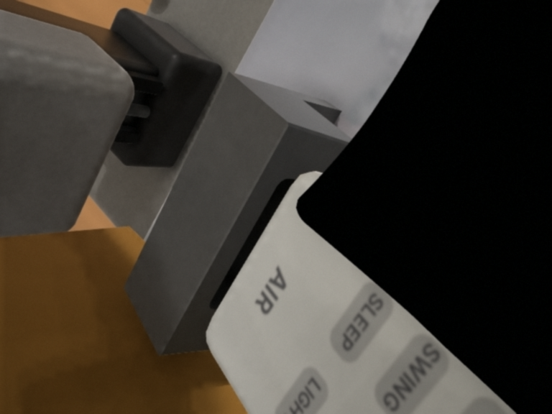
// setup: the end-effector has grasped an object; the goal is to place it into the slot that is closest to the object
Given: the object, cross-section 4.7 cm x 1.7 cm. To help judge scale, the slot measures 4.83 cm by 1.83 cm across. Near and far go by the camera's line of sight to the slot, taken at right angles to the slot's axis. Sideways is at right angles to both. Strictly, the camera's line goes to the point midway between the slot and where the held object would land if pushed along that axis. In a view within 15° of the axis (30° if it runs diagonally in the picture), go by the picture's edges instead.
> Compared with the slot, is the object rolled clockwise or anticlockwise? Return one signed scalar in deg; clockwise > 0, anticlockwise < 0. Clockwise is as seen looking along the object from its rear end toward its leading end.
1

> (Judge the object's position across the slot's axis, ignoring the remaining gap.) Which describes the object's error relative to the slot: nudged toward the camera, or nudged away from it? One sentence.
It's nudged toward the camera.

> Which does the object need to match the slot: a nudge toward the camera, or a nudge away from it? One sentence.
It needs a nudge away from the camera.

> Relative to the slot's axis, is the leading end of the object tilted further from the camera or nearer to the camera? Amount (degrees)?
0°

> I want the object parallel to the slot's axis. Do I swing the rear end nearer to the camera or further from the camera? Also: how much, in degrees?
0°

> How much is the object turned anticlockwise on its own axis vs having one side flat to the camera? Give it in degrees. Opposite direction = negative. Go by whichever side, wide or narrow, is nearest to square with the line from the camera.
30

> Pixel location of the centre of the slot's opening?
(265, 248)

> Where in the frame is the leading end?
(271, 256)

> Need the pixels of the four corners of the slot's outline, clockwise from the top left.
(282, 176), (325, 186), (250, 308), (205, 309)

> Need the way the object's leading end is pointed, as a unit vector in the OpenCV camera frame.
[-0.54, -0.57, 0.62]

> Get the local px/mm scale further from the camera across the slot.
2.0

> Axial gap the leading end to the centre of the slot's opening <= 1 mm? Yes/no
No

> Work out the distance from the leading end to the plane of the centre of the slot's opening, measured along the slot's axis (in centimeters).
2.55

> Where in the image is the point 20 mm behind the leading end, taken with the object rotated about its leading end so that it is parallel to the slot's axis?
(325, 321)

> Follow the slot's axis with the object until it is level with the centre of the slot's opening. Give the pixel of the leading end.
(217, 191)

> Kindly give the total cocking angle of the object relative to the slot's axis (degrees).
0
